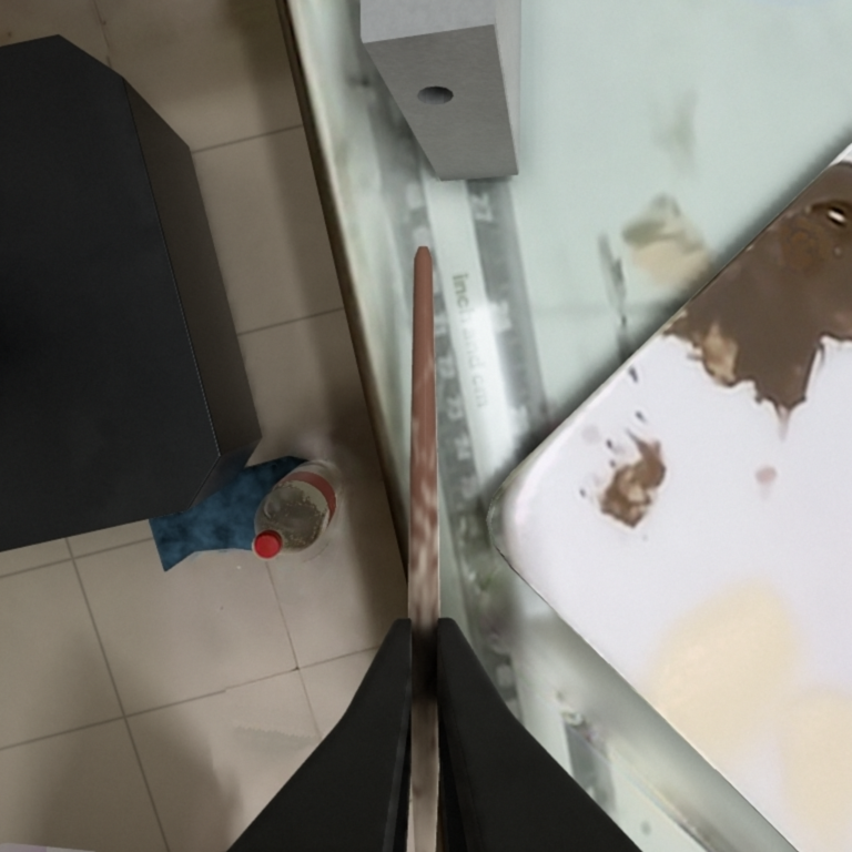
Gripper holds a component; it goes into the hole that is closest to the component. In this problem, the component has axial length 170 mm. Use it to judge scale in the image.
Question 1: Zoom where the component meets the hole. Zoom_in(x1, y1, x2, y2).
zoom_in(180, 0, 680, 500)
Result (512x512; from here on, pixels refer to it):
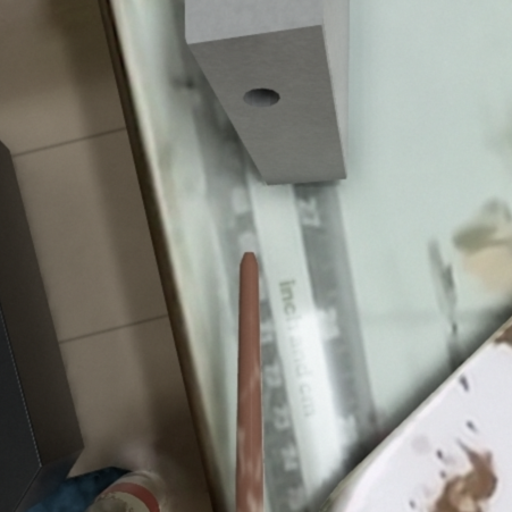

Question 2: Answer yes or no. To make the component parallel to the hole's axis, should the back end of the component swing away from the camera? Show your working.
If it were straight, the component would be seen about 77° from end-on
It's seen about 82° from end-on
Its back end leans 82 - 77 = 5° away from the camera, so its leading end points toward the camera
=> no

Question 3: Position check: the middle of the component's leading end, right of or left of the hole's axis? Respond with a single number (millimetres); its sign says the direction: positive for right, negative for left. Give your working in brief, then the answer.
Leading end at [249, 252], hole at [261, 97]
Gap along the axis ≈ 23.4 mm
Pushed straight in, it lands at [248, 103]
Its miss has a component of 13.0 px left
Scale that way ≈ 6.27 px/mm
Offset = 13.0 / 6.27 = 2.1 mm
=> -2.1

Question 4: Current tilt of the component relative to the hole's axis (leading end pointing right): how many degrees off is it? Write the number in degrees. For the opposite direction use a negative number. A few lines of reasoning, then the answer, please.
Leading end at [249, 252]
30 mm back along its center line: [249, 431]
If it were straight, that would be at [249, 433]
The difference has a component of 0.3 px left
At about 5.8 px/mm, that's 0.3 / 5.8 = 0.1 mm
Its back end leans asin(0.1 / 30) = 0° that way
=> 0

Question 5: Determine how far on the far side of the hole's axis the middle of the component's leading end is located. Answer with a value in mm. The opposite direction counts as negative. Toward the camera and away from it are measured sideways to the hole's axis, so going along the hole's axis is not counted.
1.7

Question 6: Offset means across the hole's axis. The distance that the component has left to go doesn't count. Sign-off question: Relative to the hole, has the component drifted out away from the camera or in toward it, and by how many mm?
Out away from the camera, 1.7 mm

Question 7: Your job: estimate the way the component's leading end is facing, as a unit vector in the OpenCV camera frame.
[0.00, -0.98, -0.18]

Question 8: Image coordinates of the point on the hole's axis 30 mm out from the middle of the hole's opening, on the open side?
[261, 291]
